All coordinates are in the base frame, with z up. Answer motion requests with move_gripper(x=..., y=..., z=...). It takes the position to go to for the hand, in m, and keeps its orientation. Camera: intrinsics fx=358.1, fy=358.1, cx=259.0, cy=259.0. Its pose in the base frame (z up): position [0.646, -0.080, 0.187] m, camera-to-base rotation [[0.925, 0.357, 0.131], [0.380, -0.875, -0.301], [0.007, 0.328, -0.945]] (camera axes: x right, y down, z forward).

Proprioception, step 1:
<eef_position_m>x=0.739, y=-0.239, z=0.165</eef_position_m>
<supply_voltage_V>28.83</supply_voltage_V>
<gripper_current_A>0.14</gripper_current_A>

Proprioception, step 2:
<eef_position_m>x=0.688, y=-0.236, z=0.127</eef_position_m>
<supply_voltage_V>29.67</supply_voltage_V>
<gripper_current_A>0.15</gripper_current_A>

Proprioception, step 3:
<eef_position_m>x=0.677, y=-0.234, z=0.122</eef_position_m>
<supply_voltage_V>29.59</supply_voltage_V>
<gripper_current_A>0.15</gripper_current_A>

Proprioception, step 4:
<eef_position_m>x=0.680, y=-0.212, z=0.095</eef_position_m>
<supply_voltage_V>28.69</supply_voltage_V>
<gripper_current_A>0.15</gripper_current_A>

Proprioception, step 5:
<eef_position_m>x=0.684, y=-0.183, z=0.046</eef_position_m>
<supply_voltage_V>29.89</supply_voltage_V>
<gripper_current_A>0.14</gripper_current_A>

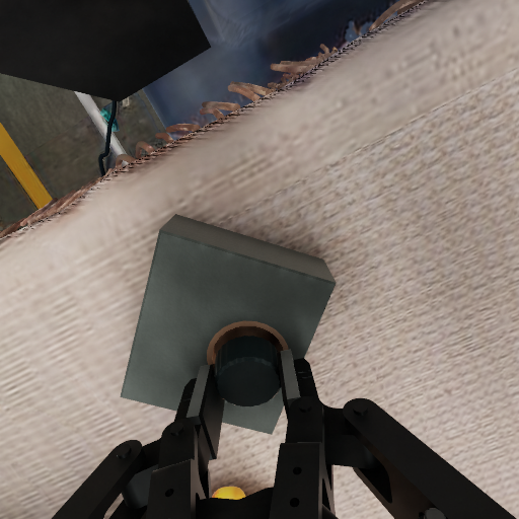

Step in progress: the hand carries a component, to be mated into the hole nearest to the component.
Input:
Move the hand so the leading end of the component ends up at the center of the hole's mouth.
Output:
move_gripper(x=0.684, y=-0.183, z=0.043)

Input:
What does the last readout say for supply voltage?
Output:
29.89 V

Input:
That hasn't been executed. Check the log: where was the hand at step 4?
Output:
x=0.680, y=-0.212, z=0.095
